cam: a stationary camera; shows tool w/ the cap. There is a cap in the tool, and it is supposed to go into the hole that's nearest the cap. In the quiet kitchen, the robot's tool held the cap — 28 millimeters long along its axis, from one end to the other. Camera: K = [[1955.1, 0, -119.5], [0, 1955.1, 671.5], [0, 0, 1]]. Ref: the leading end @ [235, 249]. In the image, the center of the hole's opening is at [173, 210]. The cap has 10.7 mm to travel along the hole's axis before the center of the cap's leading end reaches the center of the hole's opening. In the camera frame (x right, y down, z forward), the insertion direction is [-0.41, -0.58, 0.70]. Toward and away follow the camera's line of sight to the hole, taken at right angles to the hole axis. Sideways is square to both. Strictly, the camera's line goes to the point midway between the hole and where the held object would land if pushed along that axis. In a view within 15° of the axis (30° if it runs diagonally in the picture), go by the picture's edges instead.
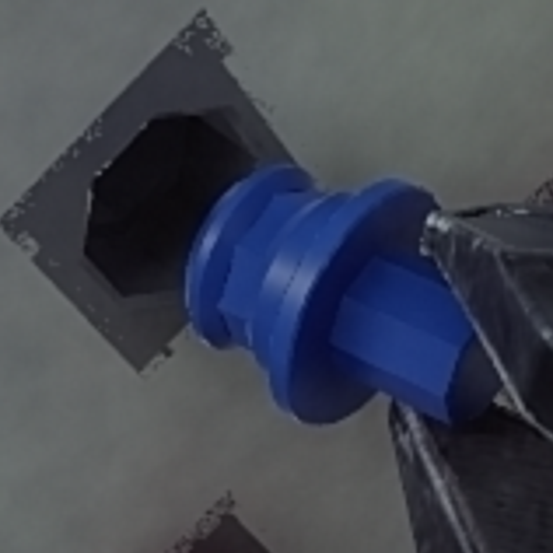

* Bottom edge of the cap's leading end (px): [190, 330]
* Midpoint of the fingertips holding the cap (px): [429, 315]
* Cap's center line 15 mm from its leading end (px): [365, 308]
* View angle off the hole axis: 41°
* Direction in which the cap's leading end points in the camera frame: [-0.68, -0.48, 0.55]
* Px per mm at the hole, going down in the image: 10.5
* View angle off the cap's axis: 59°
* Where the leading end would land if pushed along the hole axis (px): [176, 202]

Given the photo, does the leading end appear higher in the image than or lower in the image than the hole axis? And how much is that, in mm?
Higher, 0.7 mm

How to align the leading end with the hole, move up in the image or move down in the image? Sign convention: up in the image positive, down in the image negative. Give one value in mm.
-0.7

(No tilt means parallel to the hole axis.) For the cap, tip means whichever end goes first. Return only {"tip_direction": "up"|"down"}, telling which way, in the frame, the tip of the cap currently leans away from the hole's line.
{"tip_direction": "down"}

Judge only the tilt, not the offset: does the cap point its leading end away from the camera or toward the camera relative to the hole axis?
Toward

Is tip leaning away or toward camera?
toward
